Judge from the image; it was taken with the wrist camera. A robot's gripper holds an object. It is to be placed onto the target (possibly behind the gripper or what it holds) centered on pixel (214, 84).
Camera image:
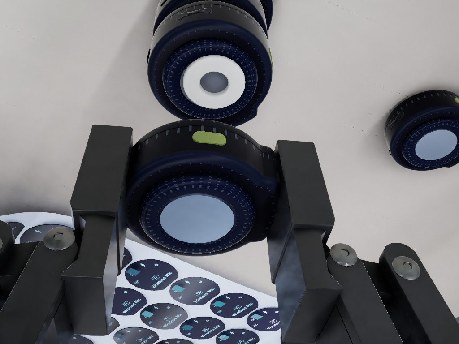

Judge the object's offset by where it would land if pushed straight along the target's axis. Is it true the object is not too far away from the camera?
No
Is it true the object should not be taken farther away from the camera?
Yes
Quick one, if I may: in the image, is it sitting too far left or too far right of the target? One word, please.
left
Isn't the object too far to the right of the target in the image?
No
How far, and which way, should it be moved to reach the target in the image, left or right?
2.3 mm right
